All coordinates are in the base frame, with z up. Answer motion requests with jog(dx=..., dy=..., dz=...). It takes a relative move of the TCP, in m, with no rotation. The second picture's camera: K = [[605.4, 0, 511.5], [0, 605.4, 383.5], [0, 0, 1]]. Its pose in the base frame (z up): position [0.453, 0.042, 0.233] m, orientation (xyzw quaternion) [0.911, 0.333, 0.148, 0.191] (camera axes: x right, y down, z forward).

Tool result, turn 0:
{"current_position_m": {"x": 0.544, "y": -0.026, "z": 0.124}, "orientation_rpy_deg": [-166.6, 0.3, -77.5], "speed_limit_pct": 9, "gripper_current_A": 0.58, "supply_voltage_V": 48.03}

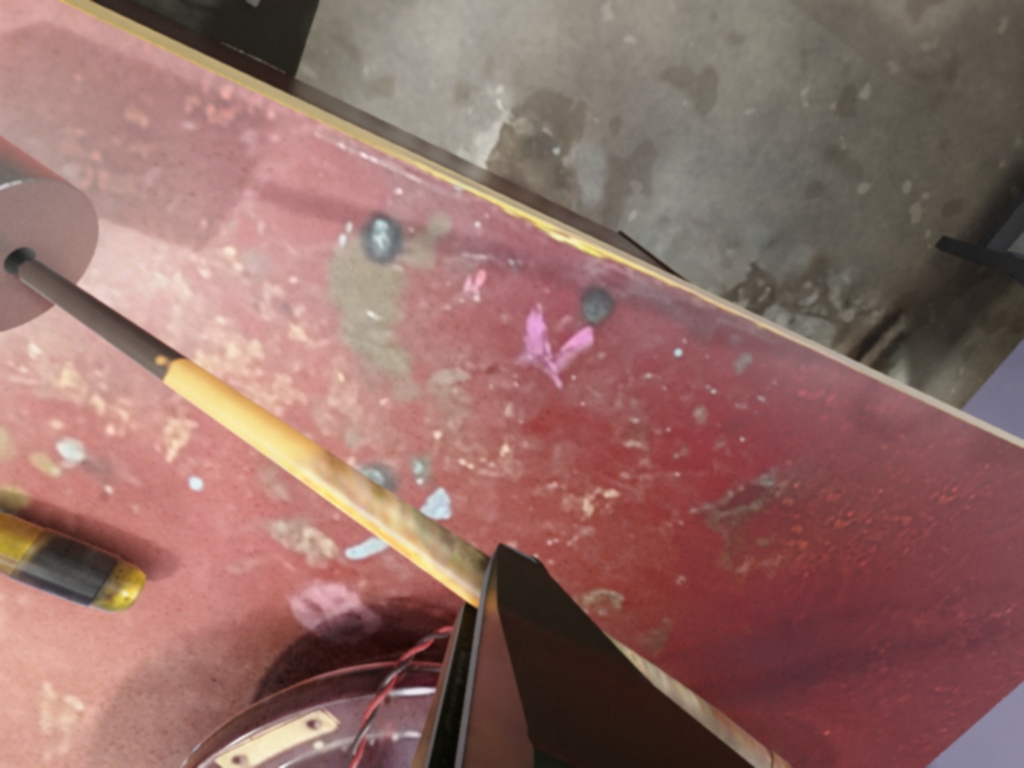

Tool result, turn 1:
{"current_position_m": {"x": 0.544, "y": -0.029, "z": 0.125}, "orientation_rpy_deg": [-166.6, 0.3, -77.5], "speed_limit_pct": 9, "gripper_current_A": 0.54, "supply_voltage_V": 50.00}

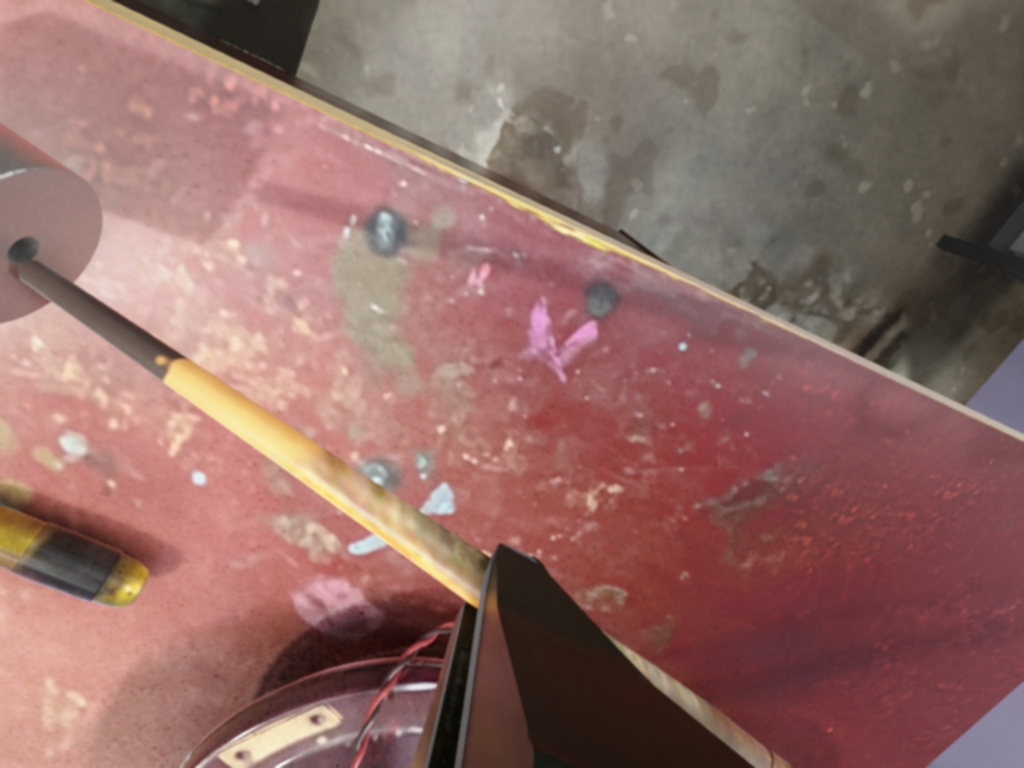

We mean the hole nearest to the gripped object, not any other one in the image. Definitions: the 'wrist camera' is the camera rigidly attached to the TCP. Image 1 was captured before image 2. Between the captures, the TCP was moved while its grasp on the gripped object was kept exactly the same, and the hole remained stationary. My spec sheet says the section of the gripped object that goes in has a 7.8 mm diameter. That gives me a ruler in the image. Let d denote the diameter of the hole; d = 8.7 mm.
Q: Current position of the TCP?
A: {"x": 0.544, "y": -0.029, "z": 0.125}
